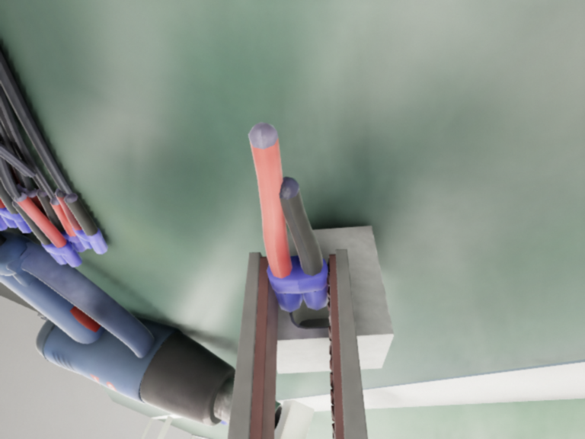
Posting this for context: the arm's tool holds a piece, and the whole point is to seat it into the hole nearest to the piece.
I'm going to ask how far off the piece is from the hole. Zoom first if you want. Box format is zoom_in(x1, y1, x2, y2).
zoom_in(160, 120, 390, 350)
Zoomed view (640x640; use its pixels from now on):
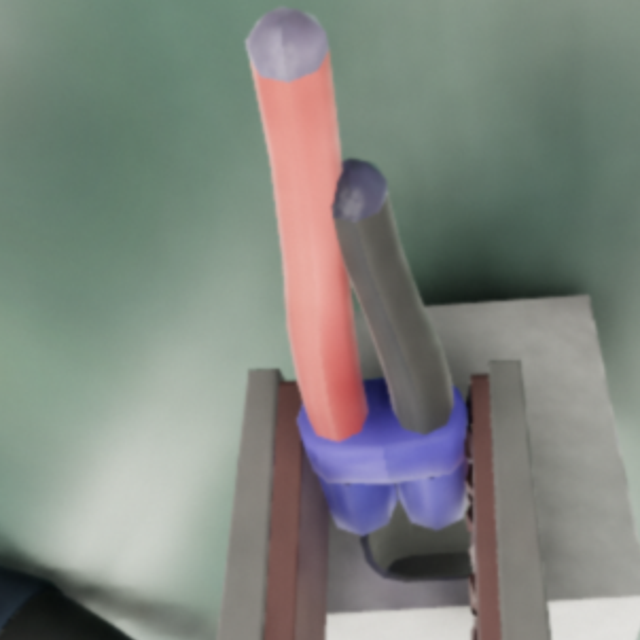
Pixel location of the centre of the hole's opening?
(446, 535)
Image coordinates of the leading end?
(398, 501)
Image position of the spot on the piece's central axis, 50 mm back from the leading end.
(352, 271)
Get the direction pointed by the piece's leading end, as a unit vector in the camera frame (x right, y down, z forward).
[0.10, 0.57, 0.81]
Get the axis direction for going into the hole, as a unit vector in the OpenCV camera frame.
[0.08, 0.61, 0.79]
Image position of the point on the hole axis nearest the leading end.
(446, 530)
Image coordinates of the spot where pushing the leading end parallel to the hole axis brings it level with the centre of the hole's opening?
(399, 506)
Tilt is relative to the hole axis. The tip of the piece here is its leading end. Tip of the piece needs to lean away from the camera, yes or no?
No
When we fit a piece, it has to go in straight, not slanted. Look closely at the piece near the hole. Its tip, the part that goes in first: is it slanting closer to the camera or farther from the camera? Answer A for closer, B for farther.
B
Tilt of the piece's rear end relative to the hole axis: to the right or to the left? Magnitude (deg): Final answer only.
left, 1°
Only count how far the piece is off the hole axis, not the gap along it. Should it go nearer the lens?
Yes
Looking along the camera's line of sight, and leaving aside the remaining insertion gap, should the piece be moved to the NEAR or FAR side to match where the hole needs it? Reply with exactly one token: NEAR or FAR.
NEAR
